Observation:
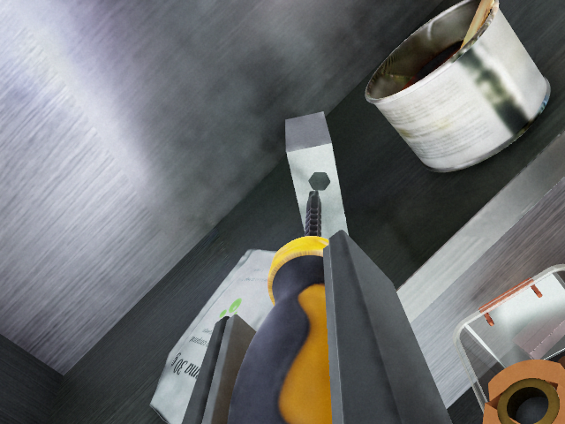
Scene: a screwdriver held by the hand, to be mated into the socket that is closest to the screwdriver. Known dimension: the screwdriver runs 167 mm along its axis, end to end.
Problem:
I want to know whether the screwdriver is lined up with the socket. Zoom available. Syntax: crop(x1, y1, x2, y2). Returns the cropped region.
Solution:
crop(260, 150, 360, 250)
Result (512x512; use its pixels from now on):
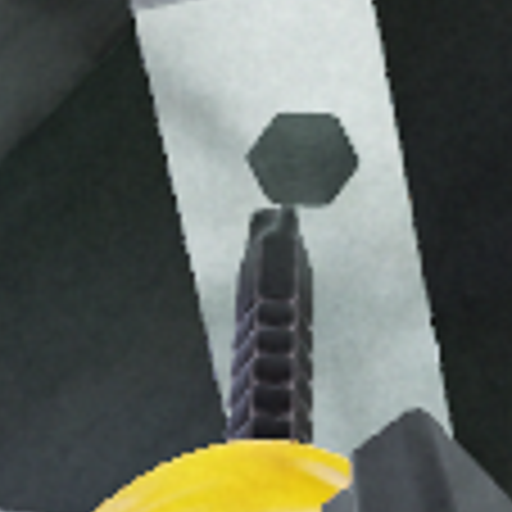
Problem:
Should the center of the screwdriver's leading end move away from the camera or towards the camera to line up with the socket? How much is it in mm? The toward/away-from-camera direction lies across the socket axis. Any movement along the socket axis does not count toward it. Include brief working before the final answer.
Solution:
Leading end at [278, 211], socket at [303, 159]
Gap along the axis ≈ 4.7 mm
Pushed straight in, it lands at [275, 188]
Its miss has a component of 24.3 px away from the camera
Scale that way ≈ 10.46 px/mm
Offset = 24.3 / 10.46 = 2.3 mm
Answer: towards, 2.3 mm
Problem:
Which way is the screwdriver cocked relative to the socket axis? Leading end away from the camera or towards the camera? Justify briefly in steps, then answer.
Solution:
Leading end at [278, 211]
30 mm back along its center line: [273, 353]
If it were straight, that would be at [301, 380]
The difference has a component of 29.5 px towards the camera
At about 11.71 px/mm, that's 29.5 / 11.71 = 2.5 mm
Its back end leans asin(2.5 / 30) = 5° that way, so its leading end points away from the camera
Answer: away
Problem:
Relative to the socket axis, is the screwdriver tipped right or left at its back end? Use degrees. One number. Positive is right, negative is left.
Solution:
-3
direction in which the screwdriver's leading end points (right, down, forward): [0.07, -0.39, 0.92]
